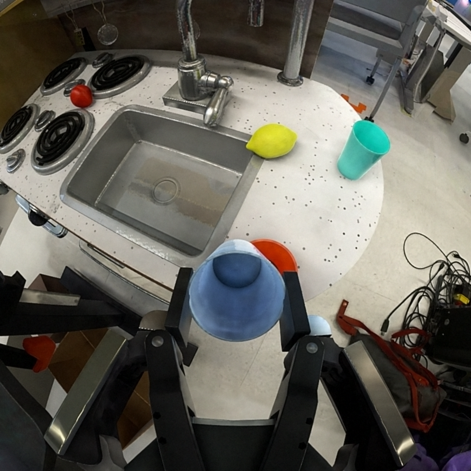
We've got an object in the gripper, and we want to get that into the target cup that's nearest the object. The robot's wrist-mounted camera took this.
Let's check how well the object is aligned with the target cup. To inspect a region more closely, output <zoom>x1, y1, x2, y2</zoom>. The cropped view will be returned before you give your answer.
<zoom>130, 160, 350, 380</zoom>
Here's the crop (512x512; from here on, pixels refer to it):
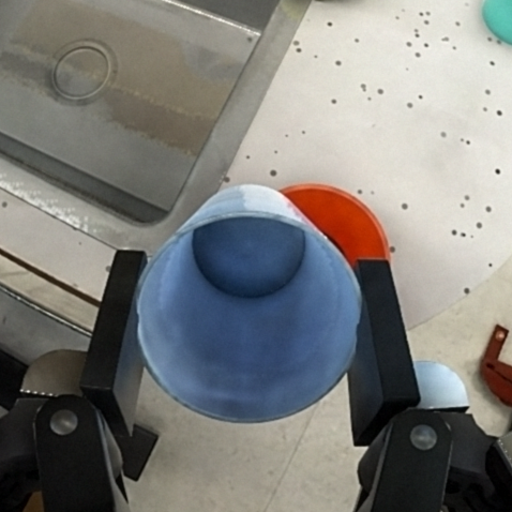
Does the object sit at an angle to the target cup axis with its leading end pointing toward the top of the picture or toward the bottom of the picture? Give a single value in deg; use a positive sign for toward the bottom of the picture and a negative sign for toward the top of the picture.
-25
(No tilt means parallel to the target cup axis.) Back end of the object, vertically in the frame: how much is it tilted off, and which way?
25°, down
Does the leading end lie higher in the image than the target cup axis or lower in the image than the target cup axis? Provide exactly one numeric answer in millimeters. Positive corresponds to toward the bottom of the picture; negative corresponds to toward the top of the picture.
-2.8
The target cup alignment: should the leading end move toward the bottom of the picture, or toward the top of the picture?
Down
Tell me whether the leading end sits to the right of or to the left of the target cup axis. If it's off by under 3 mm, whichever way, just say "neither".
Left
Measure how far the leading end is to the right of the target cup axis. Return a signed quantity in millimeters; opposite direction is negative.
-23.1
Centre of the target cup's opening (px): (312, 260)
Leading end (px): (248, 242)
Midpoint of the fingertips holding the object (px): (248, 278)
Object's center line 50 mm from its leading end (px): (248, 298)
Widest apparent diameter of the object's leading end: 118 px
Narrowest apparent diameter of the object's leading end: 114 px
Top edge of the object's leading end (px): (248, 183)
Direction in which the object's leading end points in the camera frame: [0.01, -0.14, 0.99]
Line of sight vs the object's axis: 15°
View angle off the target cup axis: 10°
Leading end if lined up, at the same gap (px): (320, 250)
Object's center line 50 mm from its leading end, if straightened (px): (248, 205)
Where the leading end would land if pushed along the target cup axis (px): (248, 253)
